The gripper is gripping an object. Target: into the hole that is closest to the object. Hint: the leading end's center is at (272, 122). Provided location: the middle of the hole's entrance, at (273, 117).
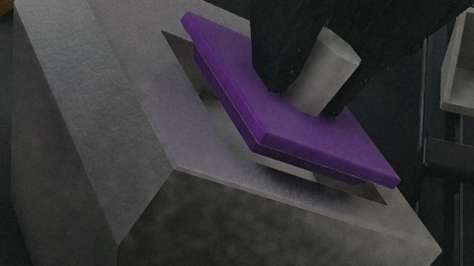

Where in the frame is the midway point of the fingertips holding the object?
(301, 90)

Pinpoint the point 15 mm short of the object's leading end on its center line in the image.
(306, 81)

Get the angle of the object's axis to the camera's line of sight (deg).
71

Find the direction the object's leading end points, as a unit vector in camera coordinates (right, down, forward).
[-0.58, 0.73, 0.36]

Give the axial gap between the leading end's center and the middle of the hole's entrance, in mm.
2.1

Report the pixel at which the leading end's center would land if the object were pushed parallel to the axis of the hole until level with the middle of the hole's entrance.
(268, 128)

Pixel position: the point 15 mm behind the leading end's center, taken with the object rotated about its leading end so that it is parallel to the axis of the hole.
(304, 80)

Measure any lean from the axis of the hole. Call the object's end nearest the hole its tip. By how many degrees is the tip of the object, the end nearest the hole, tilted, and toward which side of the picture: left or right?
2° to the left

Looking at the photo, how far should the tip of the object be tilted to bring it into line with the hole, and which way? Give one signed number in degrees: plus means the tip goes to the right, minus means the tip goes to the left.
2°

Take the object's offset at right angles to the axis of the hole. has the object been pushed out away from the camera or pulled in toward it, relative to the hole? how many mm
pulled in toward the camera, 10.0 mm

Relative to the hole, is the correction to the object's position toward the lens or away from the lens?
Away from the lens

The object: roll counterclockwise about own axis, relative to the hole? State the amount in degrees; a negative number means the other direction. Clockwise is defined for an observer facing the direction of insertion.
3

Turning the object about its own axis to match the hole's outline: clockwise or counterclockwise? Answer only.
clockwise
